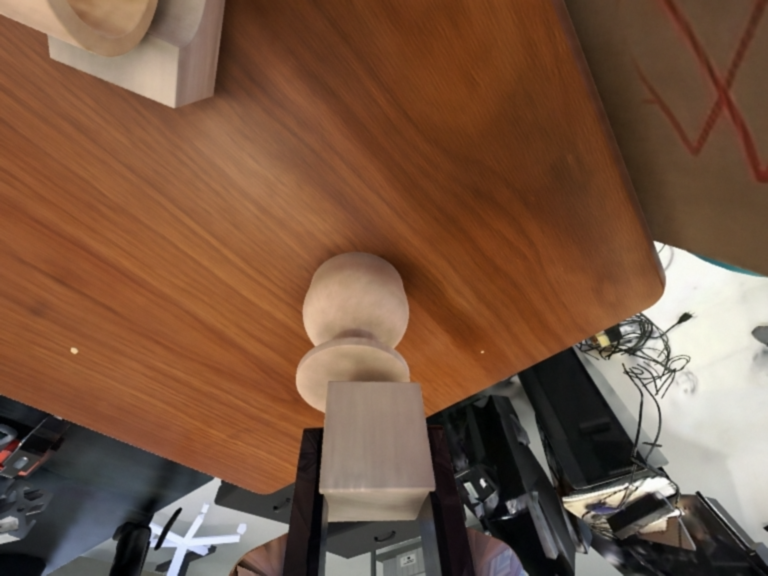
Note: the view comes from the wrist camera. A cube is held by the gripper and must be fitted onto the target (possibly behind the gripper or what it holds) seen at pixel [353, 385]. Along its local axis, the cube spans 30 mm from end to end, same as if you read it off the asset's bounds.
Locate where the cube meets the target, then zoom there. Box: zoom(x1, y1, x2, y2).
zoom(240, 290, 490, 540)
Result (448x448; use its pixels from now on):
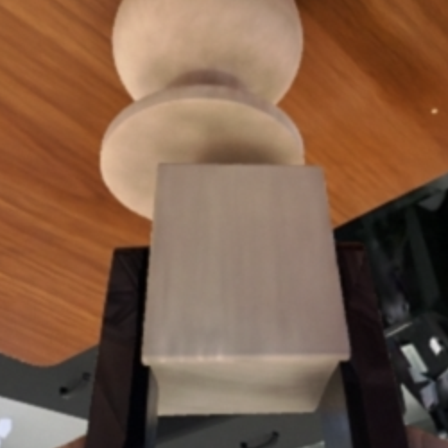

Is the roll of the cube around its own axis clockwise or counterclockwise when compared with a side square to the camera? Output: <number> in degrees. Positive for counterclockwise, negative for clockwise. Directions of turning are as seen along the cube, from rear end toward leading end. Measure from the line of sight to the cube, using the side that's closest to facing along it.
-5.3

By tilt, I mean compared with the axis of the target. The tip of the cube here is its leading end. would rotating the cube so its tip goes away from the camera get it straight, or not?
yes

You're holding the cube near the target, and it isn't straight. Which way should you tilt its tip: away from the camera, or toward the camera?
away

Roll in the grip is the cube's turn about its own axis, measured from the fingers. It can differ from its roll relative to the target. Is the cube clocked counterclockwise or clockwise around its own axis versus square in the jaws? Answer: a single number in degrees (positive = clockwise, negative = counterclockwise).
3.0

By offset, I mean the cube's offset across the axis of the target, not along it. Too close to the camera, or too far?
Too close.

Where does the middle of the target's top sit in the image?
[202, 171]

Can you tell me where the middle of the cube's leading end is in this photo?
[234, 204]

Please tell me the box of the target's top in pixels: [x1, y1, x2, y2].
[98, 99, 304, 229]

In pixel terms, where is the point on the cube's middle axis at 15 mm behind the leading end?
[235, 288]

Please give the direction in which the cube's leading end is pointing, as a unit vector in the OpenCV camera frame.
[-0.04, -0.68, 0.73]

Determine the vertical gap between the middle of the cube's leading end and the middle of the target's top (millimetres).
9

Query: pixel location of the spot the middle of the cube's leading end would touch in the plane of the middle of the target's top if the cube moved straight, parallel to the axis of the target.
[233, 162]

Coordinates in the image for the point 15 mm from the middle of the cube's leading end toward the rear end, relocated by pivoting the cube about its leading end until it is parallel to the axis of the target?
[234, 283]

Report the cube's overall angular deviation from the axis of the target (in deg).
7.0
